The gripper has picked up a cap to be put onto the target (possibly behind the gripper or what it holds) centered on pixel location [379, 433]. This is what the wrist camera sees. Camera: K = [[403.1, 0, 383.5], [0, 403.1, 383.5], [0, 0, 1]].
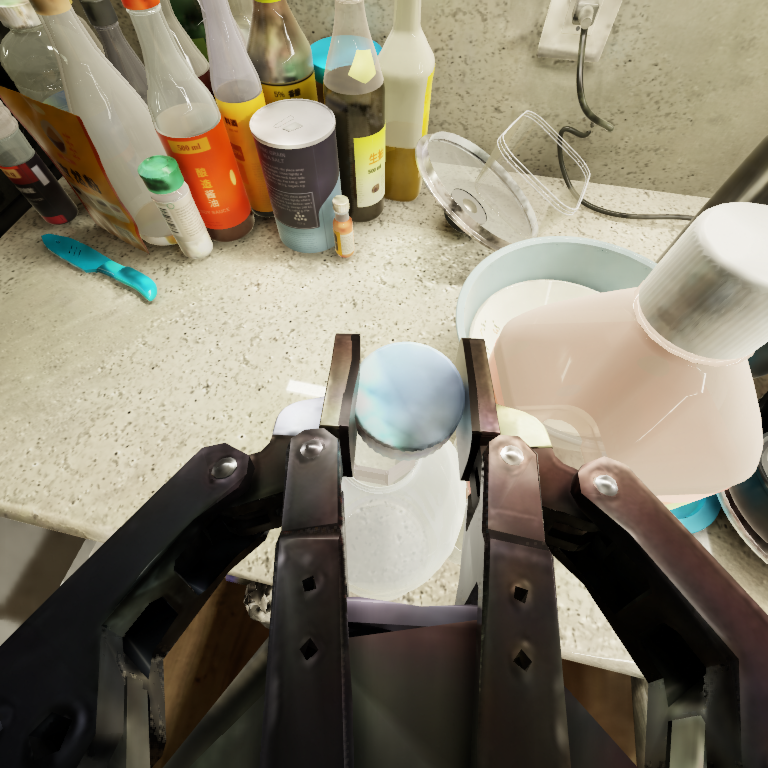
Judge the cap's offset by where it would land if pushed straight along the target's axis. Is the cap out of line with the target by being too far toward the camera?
No
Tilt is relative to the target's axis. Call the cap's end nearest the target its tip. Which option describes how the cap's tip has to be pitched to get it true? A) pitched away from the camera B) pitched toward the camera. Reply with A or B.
B
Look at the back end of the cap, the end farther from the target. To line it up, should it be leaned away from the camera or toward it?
Away
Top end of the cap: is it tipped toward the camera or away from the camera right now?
toward
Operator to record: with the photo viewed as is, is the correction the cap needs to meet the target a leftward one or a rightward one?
Leftward
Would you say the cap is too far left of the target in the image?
No
